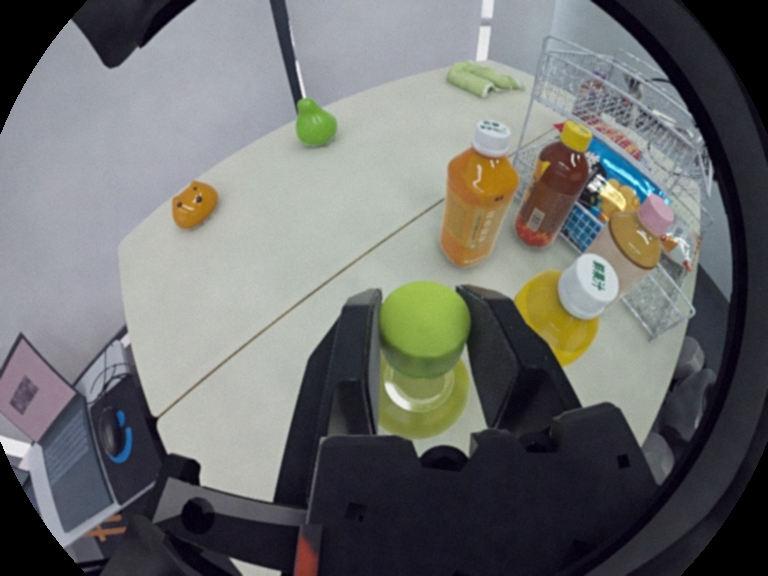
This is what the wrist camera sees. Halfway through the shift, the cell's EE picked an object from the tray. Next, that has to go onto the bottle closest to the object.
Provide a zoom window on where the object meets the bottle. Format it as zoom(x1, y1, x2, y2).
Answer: zoom(360, 290, 500, 430)
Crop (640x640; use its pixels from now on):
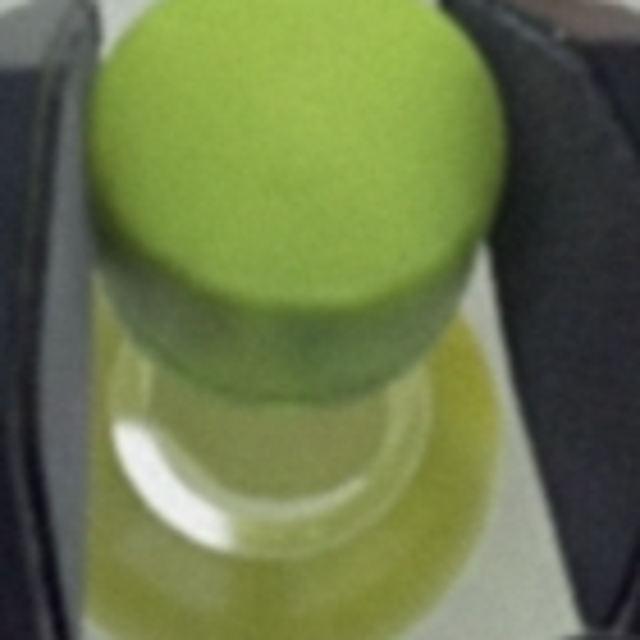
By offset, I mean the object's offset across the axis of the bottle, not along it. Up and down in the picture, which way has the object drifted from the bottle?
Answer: Up
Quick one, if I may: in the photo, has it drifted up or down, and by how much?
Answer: Up, 6.9 mm
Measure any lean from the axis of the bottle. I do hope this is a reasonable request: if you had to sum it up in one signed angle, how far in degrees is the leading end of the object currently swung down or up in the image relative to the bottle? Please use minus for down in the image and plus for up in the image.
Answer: -10.6°
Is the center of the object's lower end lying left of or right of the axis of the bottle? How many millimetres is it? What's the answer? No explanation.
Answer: Left, 0.3 mm
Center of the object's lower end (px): (283,242)
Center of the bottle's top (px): (282,362)
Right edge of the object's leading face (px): (467,234)
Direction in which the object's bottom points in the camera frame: [0.06, 0.63, 0.77]
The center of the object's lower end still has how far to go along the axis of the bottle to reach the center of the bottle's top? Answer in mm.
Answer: Can't tell exactly from nearly end-on: roughly 3 to 15 mm. A look from the side would help.
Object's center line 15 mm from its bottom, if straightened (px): (296,175)
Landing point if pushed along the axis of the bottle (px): (275,286)
